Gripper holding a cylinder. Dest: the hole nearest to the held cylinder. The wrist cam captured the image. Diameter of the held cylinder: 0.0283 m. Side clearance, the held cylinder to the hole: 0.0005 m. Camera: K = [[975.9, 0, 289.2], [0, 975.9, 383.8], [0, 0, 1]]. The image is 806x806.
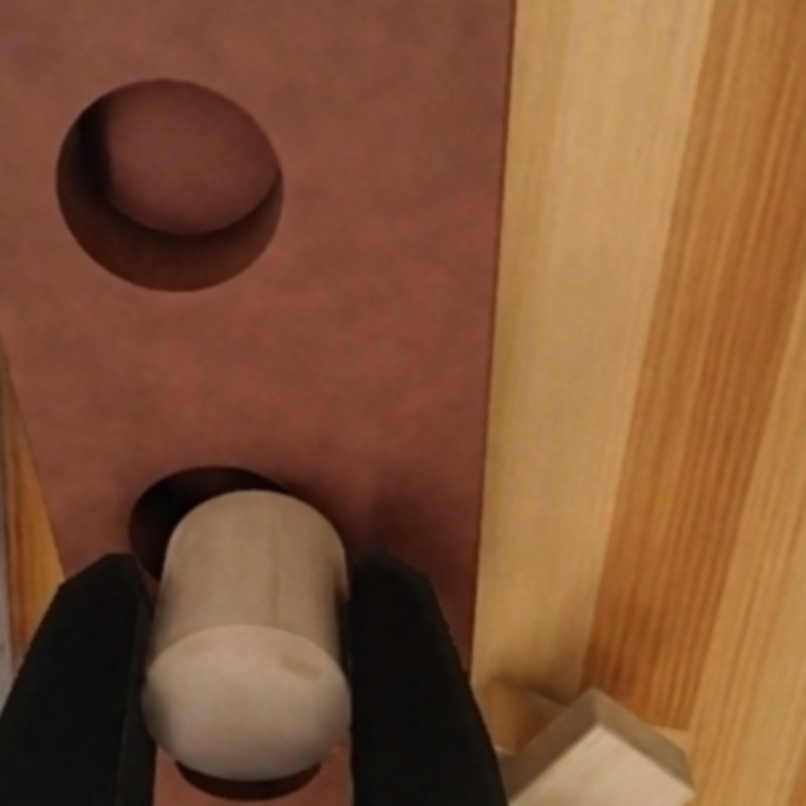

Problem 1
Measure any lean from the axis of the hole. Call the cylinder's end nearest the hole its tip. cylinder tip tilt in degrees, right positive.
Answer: 2
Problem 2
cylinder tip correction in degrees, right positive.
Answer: -2
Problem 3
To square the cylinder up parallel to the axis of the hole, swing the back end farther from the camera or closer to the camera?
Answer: Farther
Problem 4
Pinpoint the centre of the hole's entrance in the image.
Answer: [217, 535]
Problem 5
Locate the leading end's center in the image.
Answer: [255, 562]
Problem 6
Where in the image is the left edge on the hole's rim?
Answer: [127, 532]
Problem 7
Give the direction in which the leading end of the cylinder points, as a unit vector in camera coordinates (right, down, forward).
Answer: [0.01, -0.48, 0.88]
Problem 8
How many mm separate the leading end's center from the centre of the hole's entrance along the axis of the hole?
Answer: 5.9 mm
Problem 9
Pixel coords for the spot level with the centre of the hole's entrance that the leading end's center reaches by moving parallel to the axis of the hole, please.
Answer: [256, 536]
